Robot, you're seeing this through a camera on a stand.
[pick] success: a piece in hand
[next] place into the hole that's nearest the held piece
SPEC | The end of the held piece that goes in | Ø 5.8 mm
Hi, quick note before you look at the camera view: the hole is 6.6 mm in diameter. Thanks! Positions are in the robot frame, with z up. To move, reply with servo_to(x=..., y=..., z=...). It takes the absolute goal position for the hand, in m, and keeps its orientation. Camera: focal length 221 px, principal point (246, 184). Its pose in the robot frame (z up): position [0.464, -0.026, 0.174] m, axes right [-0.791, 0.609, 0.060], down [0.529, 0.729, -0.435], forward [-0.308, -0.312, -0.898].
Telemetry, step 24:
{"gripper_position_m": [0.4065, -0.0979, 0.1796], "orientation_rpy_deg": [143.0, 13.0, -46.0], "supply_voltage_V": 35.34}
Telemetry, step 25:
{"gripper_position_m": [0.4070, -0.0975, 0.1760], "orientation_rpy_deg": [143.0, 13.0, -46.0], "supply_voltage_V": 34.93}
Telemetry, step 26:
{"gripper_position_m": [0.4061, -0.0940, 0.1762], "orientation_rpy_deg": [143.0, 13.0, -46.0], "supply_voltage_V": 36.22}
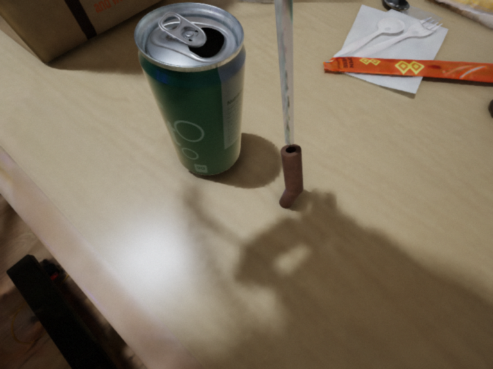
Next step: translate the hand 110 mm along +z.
servo_to(x=0.4061, y=-0.0940, z=0.2862)

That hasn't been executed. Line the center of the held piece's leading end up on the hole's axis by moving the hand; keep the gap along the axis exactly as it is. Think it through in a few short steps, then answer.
Now at [0.4061, -0.0940, 0.1762]
Move by [-0.0001, 0.0002, 0.0001]
x: 0.4061 - 0.0001 = 0.4060
y: -0.0940 + 0.0002 = -0.0938
z: 0.1762 + 0.0001 = 0.1763
So: servo_to(x=0.4060, y=-0.0938, z=0.1763)

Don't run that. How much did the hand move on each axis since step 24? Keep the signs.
[-0.0004, 0.0039, -0.0034]
